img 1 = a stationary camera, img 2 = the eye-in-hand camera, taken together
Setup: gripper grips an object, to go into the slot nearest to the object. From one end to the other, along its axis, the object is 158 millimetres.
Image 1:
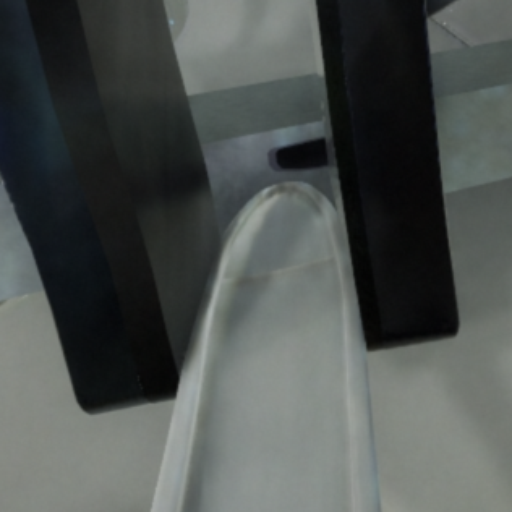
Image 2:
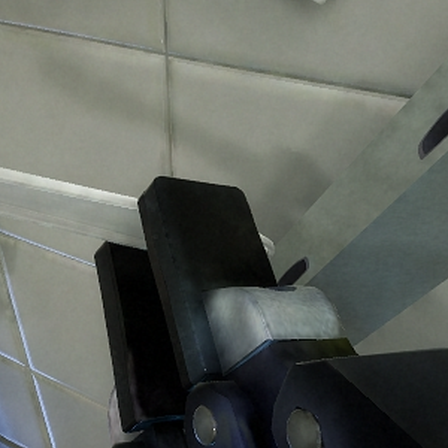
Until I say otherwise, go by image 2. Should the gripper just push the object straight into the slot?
Not yet. Swing the object's rear end 7° away from the viewer, pivoting on its leading end. Move the object 5.0 mm toward the bottom of the picture and 5.4 mm away from the viewer. Then push it straight in.
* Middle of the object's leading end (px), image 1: x=284, y=189
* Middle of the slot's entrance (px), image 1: x=327, y=151
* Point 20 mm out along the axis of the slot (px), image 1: x=356, y=207
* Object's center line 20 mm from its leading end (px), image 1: x=279, y=257
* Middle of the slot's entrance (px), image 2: x=288, y=279
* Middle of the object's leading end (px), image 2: x=271, y=253
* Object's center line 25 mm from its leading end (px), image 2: x=174, y=231
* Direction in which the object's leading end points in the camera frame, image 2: [0.85, 0.23, 0.48]
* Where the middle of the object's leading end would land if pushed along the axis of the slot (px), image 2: x=304, y=260
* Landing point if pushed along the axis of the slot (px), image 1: x=278, y=165
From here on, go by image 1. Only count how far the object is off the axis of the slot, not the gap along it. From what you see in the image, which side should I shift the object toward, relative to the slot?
The right
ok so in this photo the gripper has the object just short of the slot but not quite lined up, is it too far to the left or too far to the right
too far to the left
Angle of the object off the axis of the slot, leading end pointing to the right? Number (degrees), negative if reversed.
5
